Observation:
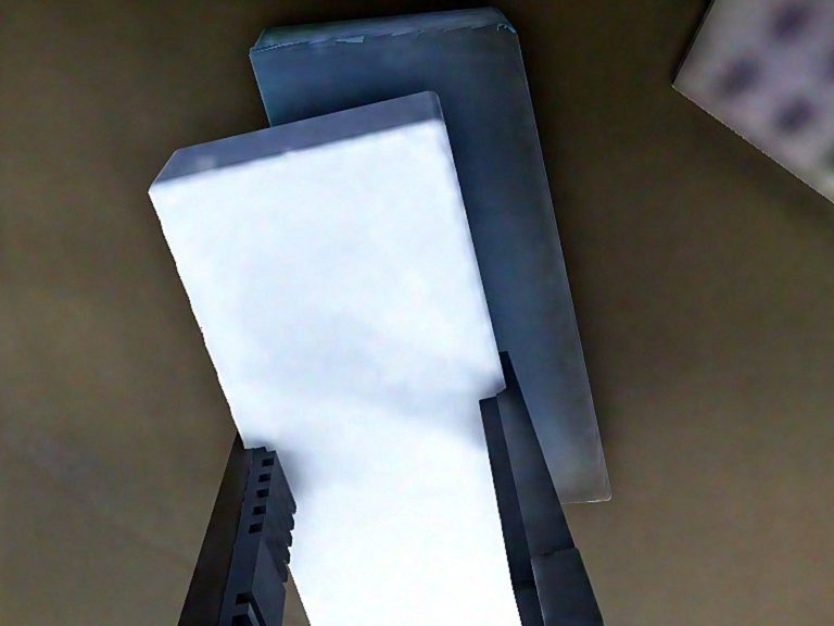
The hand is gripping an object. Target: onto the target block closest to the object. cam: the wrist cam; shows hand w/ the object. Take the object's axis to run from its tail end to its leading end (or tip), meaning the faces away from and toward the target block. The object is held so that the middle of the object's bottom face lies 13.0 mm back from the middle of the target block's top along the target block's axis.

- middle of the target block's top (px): (452, 306)
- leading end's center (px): (380, 391)
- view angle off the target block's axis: 27°
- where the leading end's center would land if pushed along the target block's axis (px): (379, 356)

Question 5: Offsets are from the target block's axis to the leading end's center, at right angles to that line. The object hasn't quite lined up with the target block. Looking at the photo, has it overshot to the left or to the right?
It has overshot to the left.

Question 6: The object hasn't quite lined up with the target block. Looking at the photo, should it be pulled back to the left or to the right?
It should be pulled back to the right.

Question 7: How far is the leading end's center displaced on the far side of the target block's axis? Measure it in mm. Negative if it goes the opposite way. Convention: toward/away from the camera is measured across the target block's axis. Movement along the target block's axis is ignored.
10

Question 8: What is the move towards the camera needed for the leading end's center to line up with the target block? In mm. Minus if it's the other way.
10

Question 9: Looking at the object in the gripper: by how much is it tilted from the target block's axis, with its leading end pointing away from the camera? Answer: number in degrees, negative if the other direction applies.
1
